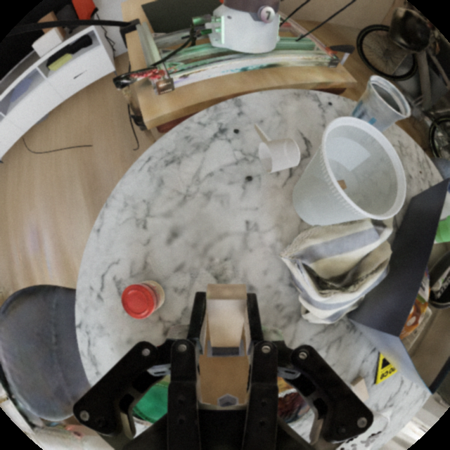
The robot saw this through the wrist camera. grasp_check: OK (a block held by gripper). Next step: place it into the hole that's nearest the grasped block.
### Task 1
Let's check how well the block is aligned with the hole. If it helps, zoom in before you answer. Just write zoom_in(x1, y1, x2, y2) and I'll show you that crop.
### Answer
zoom_in(150, 250, 280, 380)
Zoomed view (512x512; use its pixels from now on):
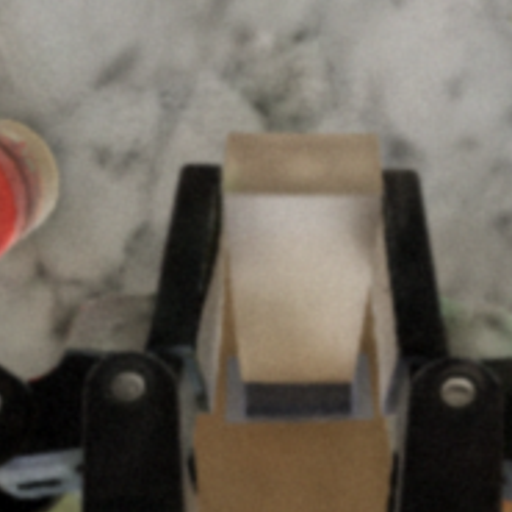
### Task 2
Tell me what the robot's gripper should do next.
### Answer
Swing the block's tail end 7.5° away from the camera, pivoting on its leading end. Shift the block 2.7 mm towards the camera. Then push it straight in.
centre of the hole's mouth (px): [298, 388]
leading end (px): [297, 358]
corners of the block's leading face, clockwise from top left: [243, 333], [350, 333], [353, 383], [241, 382]
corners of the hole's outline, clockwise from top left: [240, 363], [354, 359], [359, 413], [239, 417]
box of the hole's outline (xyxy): [239, 359, 359, 417]
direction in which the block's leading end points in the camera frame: [-0.01, 0.85, 0.53]
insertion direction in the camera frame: [0.01, 0.91, 0.41]
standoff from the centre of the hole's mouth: 10.0 mm
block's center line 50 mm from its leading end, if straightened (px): [294, 220]
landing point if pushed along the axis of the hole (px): [297, 379]
